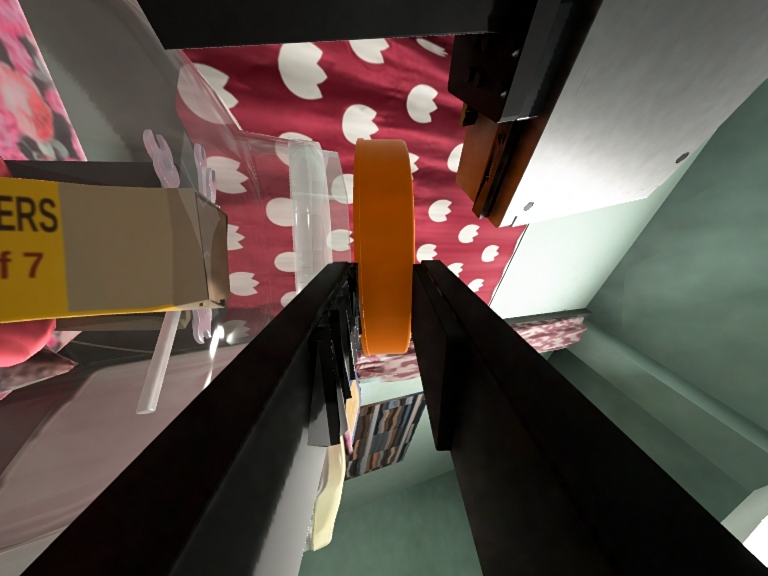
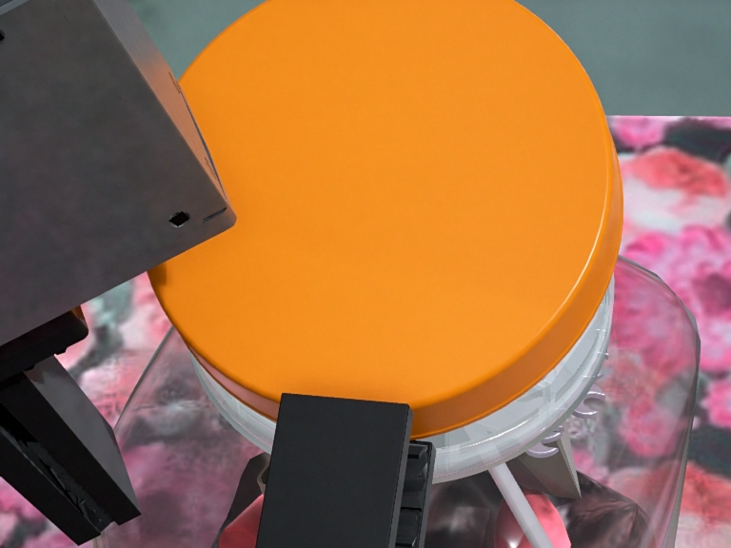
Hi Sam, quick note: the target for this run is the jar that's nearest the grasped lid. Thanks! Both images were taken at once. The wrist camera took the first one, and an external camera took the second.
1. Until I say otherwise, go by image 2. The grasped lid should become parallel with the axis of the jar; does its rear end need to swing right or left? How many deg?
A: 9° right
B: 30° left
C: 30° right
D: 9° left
A

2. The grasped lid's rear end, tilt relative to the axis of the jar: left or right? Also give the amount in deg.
9° left

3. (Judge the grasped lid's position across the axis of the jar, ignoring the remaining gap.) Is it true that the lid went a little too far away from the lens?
No

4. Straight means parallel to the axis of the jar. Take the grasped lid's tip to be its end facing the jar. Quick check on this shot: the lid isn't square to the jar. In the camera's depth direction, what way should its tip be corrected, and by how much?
Toward the camera, 18°

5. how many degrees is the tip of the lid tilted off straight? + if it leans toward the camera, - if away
-18°

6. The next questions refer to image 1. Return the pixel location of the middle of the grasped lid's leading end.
(365, 254)

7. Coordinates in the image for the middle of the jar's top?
(331, 256)

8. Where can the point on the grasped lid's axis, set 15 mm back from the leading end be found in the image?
(391, 254)

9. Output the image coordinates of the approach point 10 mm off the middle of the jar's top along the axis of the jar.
(348, 256)

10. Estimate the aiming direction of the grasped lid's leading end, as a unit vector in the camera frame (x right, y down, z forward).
[-1.00, 0.02, -0.01]

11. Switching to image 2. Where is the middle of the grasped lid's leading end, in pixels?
(385, 214)

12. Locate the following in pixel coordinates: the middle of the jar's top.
(395, 260)

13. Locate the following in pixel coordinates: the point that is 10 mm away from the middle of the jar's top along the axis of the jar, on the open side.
(394, 234)

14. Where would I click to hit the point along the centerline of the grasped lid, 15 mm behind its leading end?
(373, 190)

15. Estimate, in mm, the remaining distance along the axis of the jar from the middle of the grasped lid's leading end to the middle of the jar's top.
19.6 mm

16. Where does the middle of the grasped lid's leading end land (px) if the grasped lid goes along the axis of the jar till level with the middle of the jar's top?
(387, 265)

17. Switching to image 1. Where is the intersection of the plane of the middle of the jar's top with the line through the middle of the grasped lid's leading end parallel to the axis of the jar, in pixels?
(331, 254)
